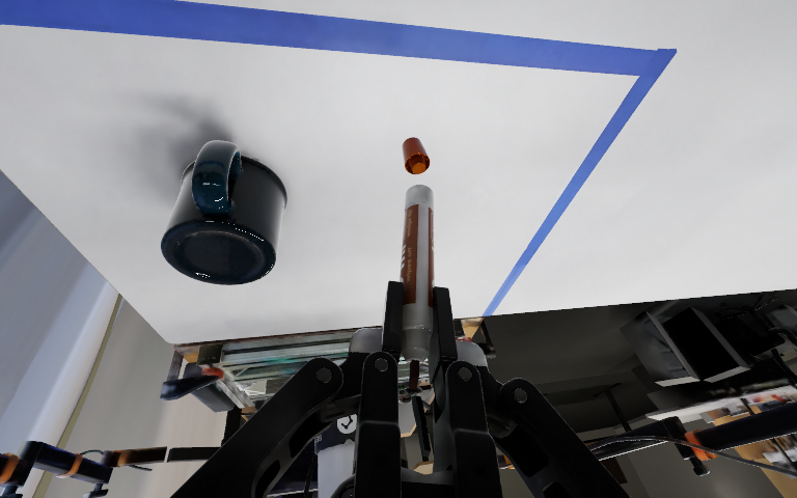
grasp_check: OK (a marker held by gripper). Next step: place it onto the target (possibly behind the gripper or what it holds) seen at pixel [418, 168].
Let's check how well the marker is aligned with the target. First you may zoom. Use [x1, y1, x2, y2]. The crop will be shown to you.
[360, 140, 470, 250]
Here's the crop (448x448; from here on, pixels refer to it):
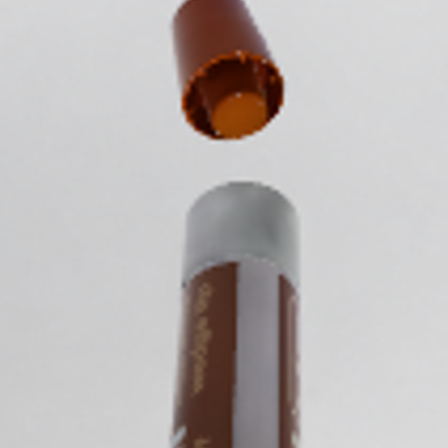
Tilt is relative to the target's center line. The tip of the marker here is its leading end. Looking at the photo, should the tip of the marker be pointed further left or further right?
It should be pointed further left.
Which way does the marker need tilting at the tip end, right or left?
Left
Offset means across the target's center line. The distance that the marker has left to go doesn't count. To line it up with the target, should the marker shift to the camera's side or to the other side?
the other side
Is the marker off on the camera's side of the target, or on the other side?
the camera's side
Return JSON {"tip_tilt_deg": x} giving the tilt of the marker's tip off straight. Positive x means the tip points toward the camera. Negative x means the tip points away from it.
{"tip_tilt_deg": -4}
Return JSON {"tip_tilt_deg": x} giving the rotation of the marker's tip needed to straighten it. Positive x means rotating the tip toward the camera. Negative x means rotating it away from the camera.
{"tip_tilt_deg": 4}
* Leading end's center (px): (242,225)
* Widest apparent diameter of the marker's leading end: 116 px
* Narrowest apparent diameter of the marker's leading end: 88 px
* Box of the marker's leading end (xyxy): [184, 180, 300, 268]
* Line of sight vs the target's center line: 38 deg
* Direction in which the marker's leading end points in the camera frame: [0.06, -0.77, 0.64]
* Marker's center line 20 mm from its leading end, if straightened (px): (270,318)
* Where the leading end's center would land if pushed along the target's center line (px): (204,100)
